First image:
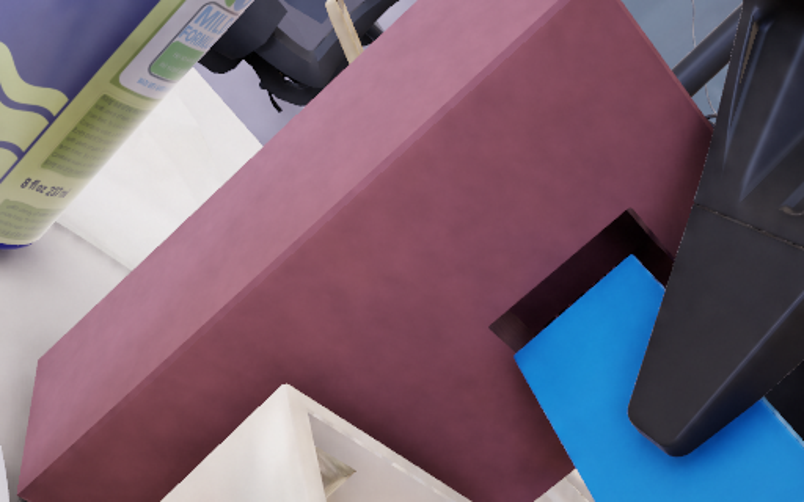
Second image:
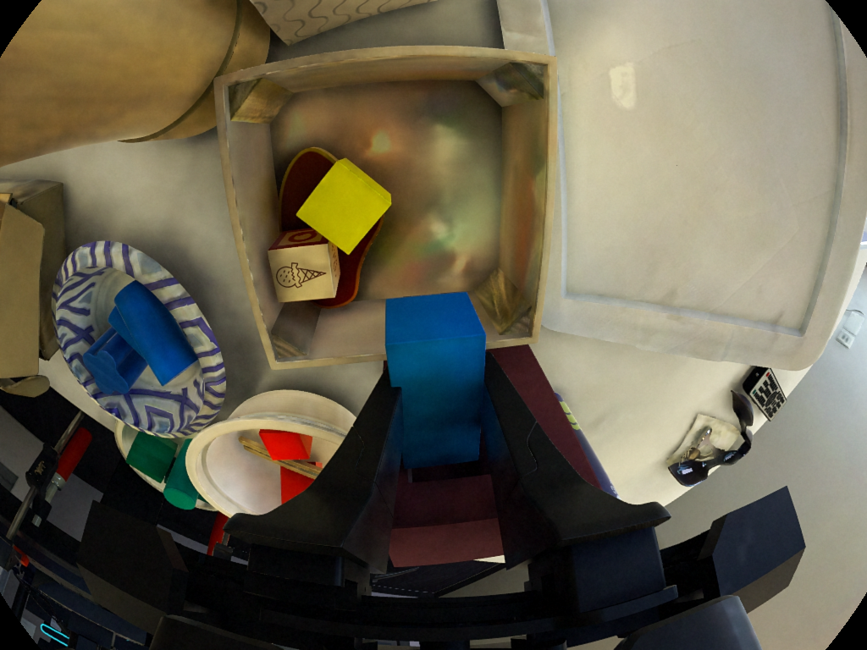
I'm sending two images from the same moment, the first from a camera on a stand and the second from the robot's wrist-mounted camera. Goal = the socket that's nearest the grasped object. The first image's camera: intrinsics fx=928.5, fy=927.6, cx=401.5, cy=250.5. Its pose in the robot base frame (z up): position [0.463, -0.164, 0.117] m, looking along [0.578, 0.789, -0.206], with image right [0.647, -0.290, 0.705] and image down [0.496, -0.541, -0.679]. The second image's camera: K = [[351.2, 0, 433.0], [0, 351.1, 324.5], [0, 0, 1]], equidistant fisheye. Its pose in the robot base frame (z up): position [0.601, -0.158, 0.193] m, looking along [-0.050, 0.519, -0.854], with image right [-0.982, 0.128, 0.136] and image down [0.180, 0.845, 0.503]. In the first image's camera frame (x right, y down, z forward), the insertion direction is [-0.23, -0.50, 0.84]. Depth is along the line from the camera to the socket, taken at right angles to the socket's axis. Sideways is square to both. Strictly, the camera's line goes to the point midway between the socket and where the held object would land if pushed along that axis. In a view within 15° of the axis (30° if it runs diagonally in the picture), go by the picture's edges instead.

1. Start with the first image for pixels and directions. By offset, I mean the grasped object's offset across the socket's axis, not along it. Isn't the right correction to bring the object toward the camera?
Yes
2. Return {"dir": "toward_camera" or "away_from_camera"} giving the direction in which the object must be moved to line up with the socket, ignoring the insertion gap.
{"dir": "toward_camera"}
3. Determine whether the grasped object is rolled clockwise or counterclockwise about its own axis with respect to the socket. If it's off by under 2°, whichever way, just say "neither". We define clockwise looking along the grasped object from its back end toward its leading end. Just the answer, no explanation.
neither
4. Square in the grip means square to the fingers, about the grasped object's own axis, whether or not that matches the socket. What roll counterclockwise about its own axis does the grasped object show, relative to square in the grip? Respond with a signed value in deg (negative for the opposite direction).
6
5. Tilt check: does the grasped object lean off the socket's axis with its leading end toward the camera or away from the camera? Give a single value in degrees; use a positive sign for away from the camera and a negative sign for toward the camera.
0
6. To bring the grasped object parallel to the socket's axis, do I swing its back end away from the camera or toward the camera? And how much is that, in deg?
0°
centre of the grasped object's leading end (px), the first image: [612, 344]
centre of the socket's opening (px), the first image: [606, 317]
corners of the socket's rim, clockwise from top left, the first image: [487, 327], [630, 206], [717, 308], [585, 415]
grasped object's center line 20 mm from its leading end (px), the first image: [661, 411]
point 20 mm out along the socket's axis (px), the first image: [654, 382]
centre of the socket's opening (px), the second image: [447, 445]
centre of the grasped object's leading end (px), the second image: [437, 438]
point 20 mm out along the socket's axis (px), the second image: [446, 412]
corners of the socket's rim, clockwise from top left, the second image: [405, 420], [479, 413], [495, 473], [408, 482]
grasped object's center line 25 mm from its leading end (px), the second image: [434, 394]
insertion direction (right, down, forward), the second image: [0.04, 0.86, 0.51]
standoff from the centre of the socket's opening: 3 mm
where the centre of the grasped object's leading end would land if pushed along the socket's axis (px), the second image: [437, 442]
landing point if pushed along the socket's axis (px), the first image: [606, 336]
